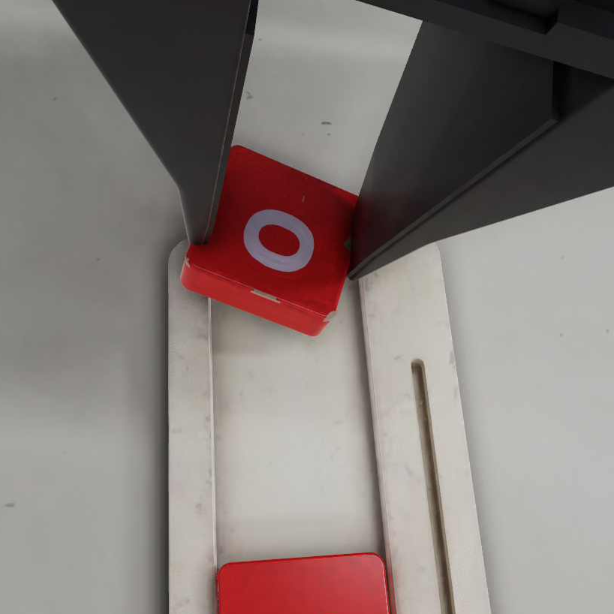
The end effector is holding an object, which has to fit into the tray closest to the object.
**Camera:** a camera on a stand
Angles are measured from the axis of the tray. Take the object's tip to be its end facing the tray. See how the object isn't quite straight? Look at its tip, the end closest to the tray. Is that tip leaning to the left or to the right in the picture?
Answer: Left
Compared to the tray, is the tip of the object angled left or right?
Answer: Left.
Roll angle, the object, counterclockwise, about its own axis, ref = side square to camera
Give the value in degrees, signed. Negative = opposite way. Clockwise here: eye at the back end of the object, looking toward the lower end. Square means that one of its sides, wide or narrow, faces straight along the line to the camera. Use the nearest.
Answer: 5
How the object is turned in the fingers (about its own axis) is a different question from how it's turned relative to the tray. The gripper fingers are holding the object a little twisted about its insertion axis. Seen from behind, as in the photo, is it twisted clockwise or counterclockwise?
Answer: Clockwise
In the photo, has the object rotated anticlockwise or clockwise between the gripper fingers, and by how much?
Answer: It has rotated 13° clockwise between the fingers.
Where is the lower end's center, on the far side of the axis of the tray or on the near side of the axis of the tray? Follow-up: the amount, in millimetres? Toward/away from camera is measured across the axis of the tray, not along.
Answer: 31.3 mm to the far side
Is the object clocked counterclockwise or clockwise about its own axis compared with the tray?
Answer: Clockwise
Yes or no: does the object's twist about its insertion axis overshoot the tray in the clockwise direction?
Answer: Yes
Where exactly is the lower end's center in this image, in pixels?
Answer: (271, 252)
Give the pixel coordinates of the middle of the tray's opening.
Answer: (293, 399)
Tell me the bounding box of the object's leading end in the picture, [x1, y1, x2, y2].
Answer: [176, 167, 354, 341]
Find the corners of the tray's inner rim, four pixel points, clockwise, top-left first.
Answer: (207, 254), (360, 250), (391, 563), (214, 576)
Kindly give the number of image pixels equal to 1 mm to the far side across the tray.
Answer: 4.6
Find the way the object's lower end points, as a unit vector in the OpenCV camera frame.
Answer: [-0.30, 0.34, 0.89]
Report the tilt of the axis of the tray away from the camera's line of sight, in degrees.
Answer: 18
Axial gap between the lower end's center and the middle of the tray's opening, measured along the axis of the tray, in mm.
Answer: 5.5 mm
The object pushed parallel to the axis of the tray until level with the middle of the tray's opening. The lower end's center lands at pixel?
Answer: (271, 264)
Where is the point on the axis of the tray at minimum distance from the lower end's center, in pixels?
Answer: (294, 391)
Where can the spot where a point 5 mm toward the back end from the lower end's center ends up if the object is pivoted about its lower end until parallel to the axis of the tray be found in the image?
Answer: (271, 240)
